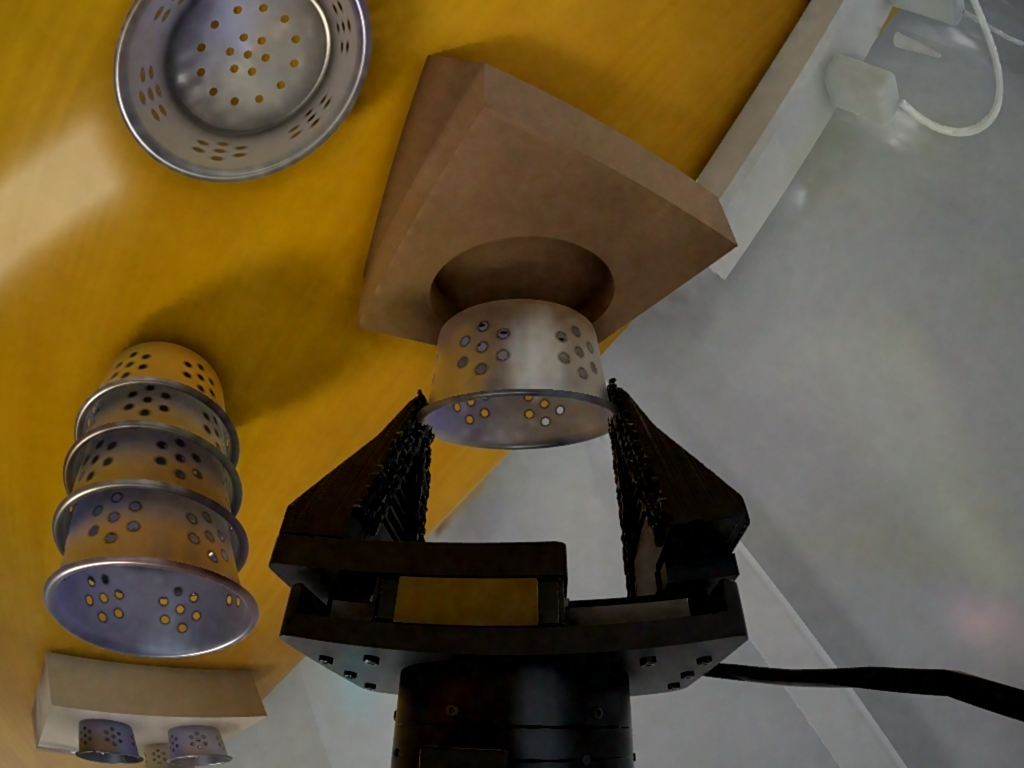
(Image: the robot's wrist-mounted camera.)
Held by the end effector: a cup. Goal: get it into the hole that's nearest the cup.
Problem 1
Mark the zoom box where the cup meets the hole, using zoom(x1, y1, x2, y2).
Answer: zoom(330, 130, 700, 500)
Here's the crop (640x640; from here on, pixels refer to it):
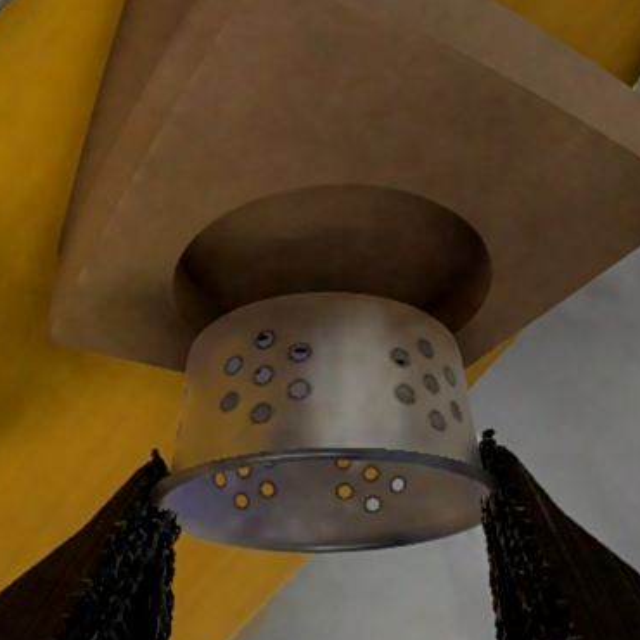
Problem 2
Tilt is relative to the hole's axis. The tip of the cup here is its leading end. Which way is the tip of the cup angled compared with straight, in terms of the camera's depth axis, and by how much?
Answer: Toward the camera, 5°
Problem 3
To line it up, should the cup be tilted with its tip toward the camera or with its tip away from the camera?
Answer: Tilt it 5° with its tip away from the camera.
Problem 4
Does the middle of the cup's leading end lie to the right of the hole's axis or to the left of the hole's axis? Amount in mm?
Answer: 2.9 mm left
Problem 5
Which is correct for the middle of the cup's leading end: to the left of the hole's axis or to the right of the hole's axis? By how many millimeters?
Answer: 2.9 mm left
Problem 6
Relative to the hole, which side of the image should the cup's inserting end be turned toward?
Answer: Left
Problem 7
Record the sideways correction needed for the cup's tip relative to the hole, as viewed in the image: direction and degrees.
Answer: Left, 2°
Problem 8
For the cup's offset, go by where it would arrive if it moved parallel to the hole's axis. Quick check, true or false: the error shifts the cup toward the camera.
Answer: False
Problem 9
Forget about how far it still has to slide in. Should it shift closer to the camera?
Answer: Yes
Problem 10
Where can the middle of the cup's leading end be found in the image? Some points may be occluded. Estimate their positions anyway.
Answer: [323, 356]
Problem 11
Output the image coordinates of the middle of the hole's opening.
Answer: [333, 292]
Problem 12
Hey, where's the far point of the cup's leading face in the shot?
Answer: [328, 407]
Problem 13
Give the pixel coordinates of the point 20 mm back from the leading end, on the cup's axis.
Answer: [325, 441]
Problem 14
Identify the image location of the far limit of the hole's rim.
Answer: [337, 371]
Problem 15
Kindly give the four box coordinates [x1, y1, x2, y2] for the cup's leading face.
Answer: [189, 288, 457, 407]
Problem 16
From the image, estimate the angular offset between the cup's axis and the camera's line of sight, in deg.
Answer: 64
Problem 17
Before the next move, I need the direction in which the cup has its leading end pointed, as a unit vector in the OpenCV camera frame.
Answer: [-0.02, -0.94, 0.35]
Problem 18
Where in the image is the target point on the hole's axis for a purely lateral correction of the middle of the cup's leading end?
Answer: [334, 312]
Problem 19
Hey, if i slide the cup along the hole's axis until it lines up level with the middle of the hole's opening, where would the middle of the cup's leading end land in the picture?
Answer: [322, 337]
